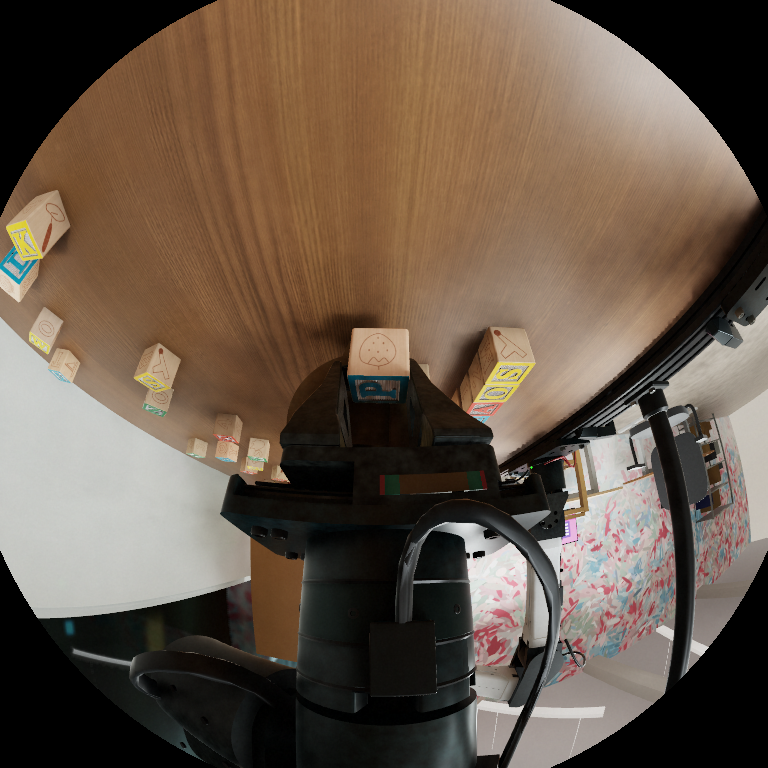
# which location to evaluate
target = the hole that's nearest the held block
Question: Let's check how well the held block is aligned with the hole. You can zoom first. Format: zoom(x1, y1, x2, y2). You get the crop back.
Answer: zoom(300, 310, 490, 500)
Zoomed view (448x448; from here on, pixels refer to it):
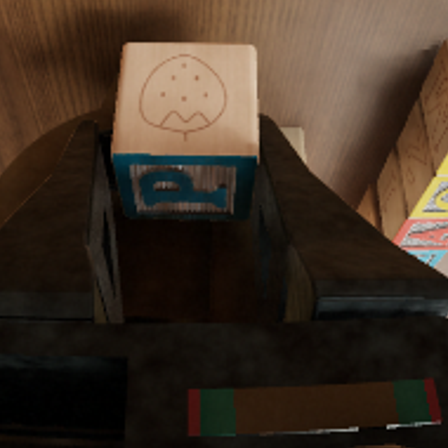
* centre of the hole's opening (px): [142, 250]
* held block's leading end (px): [189, 166]
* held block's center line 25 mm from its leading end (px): [187, 108]
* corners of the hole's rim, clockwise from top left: [80, 188], [212, 190], [210, 318], [68, 314]
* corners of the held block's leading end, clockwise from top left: [133, 115], [248, 117], [250, 222], [124, 219]
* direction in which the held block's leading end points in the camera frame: [0.01, 0.50, 0.87]
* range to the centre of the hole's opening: 16.8 cm
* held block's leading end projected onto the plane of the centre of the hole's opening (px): [189, 180]
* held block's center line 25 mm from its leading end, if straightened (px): [187, 109]

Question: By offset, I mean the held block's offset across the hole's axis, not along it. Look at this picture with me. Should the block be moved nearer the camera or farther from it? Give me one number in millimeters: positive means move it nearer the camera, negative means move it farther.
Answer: +18 mm

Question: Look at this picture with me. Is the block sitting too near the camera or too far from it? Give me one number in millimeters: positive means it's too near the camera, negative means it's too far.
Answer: -18 mm

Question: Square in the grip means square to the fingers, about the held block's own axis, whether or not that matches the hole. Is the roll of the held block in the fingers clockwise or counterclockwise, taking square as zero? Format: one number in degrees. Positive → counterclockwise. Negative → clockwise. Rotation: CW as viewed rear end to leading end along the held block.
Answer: -2
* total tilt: 1 deg
